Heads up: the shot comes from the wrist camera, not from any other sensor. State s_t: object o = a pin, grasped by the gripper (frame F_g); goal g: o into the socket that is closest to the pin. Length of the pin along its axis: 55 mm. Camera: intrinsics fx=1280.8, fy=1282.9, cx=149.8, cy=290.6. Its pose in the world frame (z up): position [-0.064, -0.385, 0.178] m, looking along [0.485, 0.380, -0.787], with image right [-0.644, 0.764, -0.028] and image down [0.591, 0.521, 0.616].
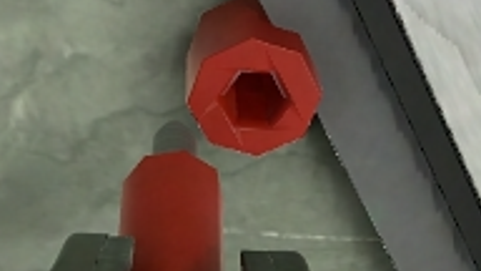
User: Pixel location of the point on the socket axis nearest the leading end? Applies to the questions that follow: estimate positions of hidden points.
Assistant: (257,148)

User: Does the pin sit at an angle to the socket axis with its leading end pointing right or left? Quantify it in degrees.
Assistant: 0 deg

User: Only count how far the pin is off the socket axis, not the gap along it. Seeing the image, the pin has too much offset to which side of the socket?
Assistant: The left

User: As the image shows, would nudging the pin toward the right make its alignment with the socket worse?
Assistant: No

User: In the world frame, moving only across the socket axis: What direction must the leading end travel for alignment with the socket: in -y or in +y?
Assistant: +y

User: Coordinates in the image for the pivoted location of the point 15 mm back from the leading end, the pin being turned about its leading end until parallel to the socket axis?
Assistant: (173,192)

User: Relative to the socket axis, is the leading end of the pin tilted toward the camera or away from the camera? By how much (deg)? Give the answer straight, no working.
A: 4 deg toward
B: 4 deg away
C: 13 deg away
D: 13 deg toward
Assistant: A

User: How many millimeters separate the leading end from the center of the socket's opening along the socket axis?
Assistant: 13 mm

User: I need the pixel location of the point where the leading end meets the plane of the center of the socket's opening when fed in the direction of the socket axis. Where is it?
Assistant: (176,82)

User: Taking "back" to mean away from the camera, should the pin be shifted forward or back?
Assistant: back

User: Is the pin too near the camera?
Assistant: Yes

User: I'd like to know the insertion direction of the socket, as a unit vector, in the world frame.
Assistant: [0.00, 0.00, -1.00]

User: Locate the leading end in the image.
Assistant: (174,130)

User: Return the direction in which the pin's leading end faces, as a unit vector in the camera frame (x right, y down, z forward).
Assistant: [0.03, -0.67, 0.74]

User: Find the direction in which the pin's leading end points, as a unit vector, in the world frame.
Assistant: [-0.06, -0.04, -1.00]

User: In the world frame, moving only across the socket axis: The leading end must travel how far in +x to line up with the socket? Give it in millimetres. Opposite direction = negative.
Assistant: -5

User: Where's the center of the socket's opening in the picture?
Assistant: (254,99)

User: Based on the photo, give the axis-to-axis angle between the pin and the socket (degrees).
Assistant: 4 deg
